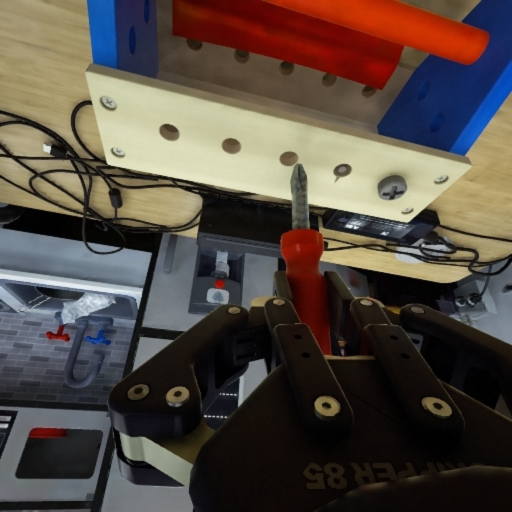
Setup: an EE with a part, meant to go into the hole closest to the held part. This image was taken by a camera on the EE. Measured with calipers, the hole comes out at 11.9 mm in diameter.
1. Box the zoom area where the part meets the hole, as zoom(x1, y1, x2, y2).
zoom(250, 100, 350, 200)
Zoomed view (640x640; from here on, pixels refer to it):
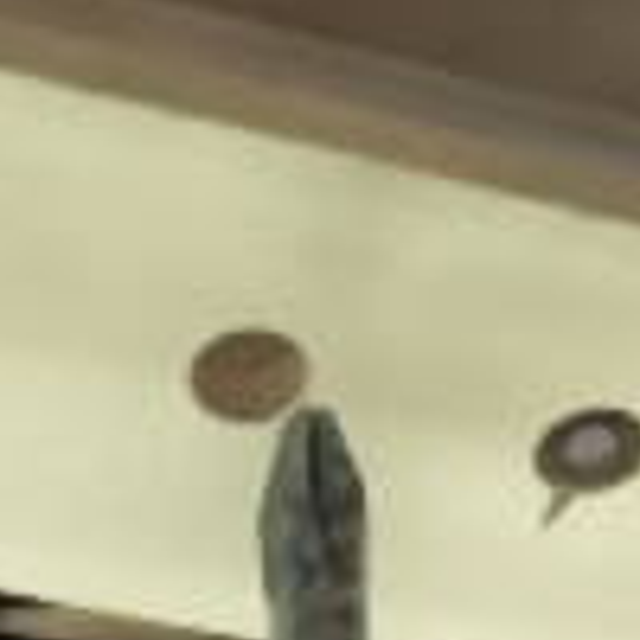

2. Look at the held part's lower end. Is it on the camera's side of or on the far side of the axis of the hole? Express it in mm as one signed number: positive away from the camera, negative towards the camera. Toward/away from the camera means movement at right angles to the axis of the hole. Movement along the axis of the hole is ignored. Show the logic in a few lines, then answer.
Leading end at [309, 415], hole at [249, 378]
Gap along the axis ≈ 11.8 mm
Pushed straight in, it lands at [306, 335]
Its miss has a component of 38.5 px towards the camera
Scale that way ≈ 7.38 px/mm
Offset = 38.5 / 7.38 = 5.2 mm
So: -5.2

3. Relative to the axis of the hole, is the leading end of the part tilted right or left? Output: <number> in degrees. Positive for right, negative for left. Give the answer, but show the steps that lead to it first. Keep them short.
Leading end at [309, 415]
20 mm back along its center line: [316, 583]
If it were straight, that would be at [316, 562]
The difference has a component of 0.2 px right
At about 10.37 px/mm, that's 0.2 / 10.37 = 0.0 mm
Its tail end leans asin(0.0 / 20) = 0° that way
So: 0

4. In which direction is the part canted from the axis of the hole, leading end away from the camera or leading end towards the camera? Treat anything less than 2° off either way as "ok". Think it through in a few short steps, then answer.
If it were straight, the part would be seen about 43° from end-on
It's seen about 53° from end-on
Its tail end leans 53 - 43 = 10° away from the camera, so its leading end points towards the camera
So: towards

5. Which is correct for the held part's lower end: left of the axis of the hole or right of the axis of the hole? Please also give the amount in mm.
right, 6.1 mm

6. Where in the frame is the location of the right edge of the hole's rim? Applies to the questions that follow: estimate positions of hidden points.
[306, 373]

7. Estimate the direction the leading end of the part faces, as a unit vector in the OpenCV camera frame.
[0.02, -0.93, 0.36]

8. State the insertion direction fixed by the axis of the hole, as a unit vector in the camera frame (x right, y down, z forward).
[0.04, -0.86, 0.50]
